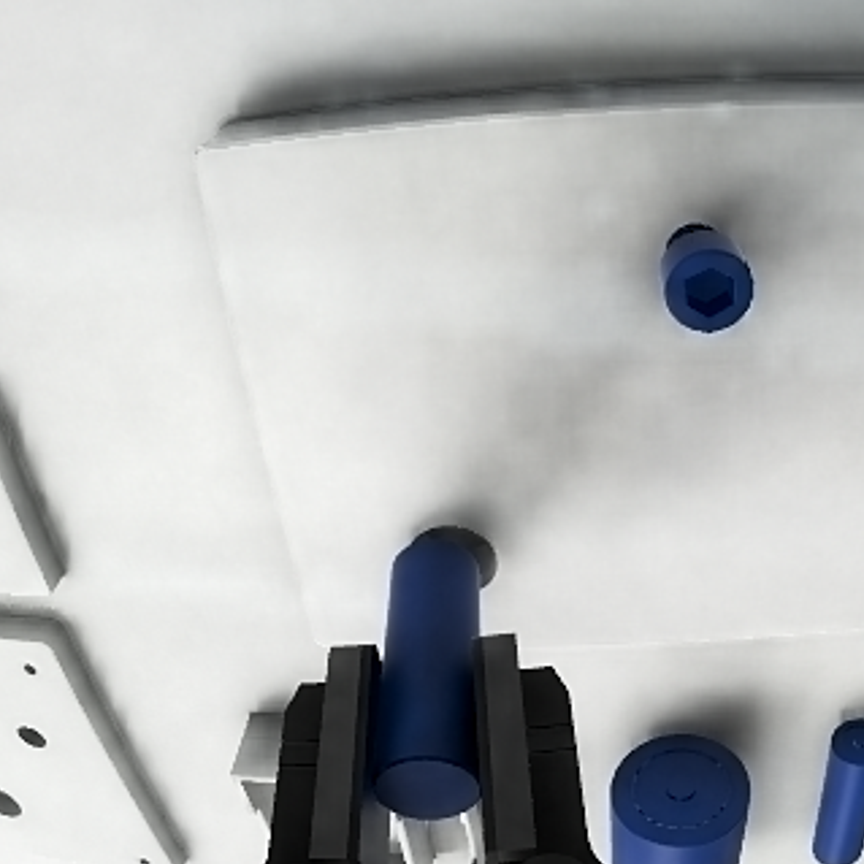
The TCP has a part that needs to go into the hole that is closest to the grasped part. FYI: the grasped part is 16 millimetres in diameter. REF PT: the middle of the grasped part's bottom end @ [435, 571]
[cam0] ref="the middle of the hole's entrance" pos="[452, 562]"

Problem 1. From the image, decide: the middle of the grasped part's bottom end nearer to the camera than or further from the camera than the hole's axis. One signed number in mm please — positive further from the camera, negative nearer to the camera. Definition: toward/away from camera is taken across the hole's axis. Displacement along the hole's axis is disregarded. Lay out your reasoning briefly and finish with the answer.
Leading end at [435, 571], hole at [452, 562]
Gap along the axis ≈ 3.9 mm
Pushed straight in, it lands at [437, 558]
Its miss has a component of 1.6 px nearer to the camera
Scale that way ≈ 4.04 px/mm
Offset = 1.6 / 4.04 = 0.4 mm
Answer: -0.4
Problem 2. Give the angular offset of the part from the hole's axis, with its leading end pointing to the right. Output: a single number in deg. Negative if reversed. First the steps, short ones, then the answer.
Leading end at [435, 571]
30 mm back along its center line: [430, 694]
If it were straight, that would be at [413, 695]
The difference has a component of 17.1 px to the right
At about 6.36 px/mm, that's 17.1 / 6.36 = 2.7 mm
Its rear end leans asin(2.7 / 30) = 5° that way, so its leading end points to the left
Answer: -5
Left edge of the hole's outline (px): [407, 554]
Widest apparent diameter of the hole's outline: 91 px
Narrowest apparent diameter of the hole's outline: 67 px
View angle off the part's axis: 41 deg
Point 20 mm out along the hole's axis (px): [440, 638]
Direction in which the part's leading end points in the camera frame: [0.02, -0.48, 0.87]
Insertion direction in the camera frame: [0.11, -0.49, 0.86]
